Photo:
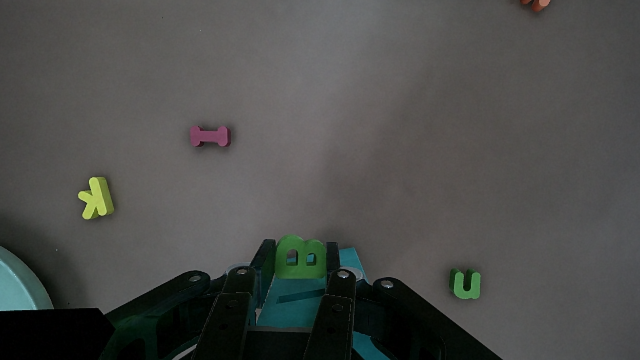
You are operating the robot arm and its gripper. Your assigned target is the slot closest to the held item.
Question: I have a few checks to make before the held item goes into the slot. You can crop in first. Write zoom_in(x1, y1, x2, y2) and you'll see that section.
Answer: zoom_in(250, 210, 370, 330)
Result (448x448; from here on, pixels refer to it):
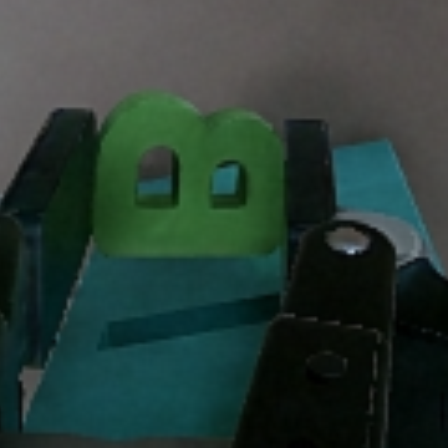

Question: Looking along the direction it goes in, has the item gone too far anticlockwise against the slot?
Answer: Yes

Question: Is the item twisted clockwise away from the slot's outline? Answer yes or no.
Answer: No

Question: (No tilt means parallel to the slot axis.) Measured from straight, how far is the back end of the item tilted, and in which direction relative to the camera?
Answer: 3°, away from the camera

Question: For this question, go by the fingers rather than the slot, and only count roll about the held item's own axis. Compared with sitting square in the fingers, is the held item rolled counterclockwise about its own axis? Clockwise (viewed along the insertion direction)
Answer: Yes

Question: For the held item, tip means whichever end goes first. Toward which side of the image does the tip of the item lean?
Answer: Left

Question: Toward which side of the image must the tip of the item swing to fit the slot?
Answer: Right

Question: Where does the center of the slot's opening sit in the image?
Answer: (195, 320)

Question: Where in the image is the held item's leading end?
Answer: (185, 247)

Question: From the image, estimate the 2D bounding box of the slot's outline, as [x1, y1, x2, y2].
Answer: [96, 291, 290, 351]

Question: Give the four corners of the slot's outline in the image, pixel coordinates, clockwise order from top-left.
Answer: (105, 322), (289, 291), (290, 317), (96, 351)

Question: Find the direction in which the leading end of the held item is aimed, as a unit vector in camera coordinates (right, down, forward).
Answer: [-0.07, 1.00, -0.03]

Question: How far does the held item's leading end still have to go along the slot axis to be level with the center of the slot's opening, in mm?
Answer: 13.2 mm

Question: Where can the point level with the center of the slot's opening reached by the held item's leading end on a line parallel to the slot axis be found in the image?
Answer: (199, 324)
